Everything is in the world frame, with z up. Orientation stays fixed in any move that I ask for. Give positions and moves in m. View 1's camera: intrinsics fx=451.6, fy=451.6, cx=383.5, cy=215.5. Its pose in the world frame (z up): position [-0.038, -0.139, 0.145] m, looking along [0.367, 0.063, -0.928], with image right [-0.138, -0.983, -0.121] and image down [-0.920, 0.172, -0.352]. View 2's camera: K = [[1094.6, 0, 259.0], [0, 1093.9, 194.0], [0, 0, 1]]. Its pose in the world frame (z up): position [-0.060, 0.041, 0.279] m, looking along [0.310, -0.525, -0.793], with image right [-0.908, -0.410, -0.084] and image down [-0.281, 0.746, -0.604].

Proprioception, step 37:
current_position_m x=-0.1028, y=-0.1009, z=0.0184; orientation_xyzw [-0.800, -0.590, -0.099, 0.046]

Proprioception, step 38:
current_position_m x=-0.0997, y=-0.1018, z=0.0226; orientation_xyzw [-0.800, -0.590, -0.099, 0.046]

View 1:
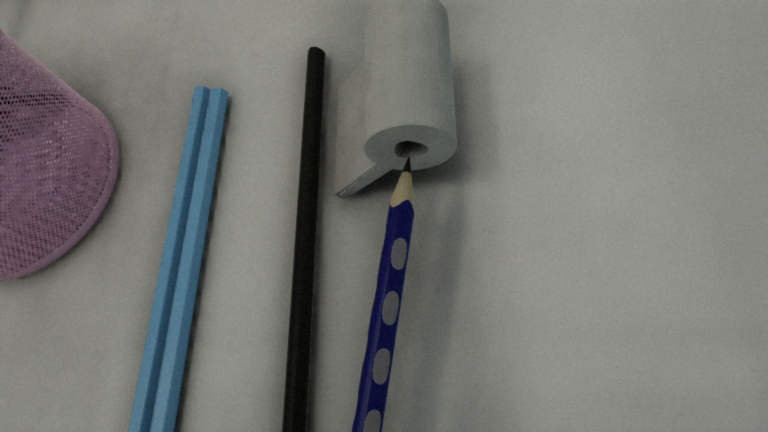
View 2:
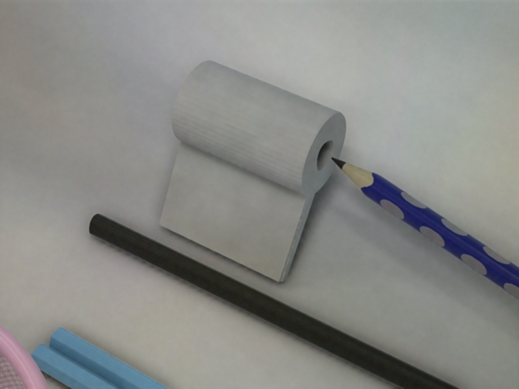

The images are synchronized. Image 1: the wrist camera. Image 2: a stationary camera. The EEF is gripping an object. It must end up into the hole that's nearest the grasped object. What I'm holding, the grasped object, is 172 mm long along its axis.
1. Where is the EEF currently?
x=-0.0997, y=-0.1018, z=0.0226
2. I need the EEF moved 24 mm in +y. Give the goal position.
x=-0.0997, y=-0.0778, z=0.0226
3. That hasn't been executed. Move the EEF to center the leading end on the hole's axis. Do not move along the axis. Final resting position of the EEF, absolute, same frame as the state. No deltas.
x=-0.0997, y=-0.1021, z=0.0223
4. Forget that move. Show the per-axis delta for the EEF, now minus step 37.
x=0.0031, y=-0.0009, z=0.0042
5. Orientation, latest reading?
[-0.800, -0.590, -0.099, 0.046]
